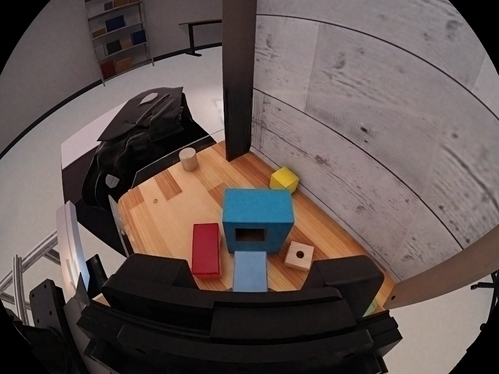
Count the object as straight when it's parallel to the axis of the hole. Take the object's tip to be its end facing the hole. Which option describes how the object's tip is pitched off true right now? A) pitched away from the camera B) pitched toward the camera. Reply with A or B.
A
